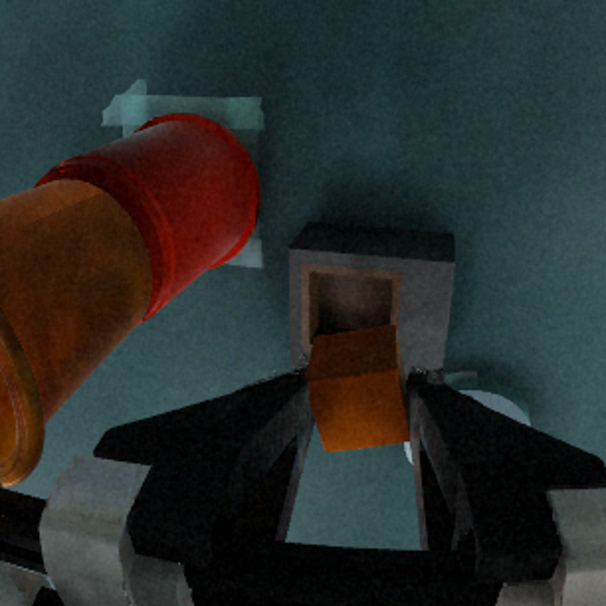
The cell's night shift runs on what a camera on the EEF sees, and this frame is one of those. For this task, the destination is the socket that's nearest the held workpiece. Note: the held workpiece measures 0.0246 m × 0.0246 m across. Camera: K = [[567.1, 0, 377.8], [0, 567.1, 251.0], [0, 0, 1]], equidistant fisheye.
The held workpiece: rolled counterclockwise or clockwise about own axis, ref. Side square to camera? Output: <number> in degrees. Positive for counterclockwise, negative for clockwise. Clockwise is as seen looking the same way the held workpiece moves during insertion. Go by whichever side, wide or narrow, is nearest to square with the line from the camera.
14
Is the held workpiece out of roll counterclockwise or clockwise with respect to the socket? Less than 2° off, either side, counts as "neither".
counterclockwise
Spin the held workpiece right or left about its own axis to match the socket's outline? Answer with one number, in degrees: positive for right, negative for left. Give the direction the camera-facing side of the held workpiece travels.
13
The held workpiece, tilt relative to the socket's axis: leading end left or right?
left
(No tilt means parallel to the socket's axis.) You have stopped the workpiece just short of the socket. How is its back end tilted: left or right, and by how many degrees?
Right, 6°
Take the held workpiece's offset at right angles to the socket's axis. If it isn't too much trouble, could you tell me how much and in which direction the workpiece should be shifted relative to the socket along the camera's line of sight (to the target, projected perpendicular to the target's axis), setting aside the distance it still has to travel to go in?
4 mm toward the camera
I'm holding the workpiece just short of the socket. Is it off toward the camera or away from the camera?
It's off away from the camera.
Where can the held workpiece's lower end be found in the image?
(361, 365)
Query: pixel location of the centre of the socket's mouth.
(349, 313)
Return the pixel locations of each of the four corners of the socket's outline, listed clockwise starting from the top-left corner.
(309, 271), (393, 279), (388, 353), (309, 345)
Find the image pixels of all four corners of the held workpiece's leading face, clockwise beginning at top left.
(313, 335), (395, 323), (408, 392), (330, 402)
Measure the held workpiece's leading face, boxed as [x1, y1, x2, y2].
[313, 323, 408, 402]
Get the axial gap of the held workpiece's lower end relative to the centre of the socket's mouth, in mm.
22
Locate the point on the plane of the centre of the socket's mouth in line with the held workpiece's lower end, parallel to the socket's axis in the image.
(371, 331)
